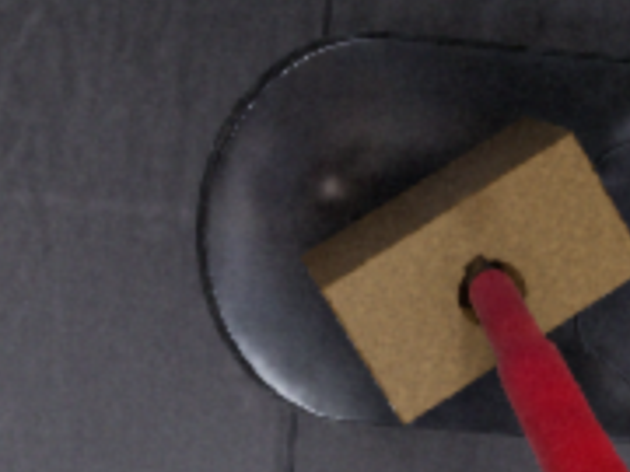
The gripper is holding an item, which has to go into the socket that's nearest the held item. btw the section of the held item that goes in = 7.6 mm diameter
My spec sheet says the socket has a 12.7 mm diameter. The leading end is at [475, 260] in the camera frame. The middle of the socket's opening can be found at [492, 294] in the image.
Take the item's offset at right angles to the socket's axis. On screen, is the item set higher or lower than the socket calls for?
higher
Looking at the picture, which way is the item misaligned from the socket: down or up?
Up
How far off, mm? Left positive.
4.7 mm
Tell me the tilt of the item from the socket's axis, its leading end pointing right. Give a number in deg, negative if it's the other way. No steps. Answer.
4
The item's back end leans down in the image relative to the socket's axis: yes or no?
Yes
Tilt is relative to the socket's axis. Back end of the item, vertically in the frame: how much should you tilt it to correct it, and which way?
8°, up
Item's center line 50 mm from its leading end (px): [532, 376]
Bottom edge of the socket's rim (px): [492, 329]
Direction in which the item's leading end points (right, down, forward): [-0.12, -0.19, 0.97]
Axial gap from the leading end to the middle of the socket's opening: 6.3 mm
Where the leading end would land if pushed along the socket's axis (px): [467, 253]
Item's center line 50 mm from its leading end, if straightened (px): [558, 325]
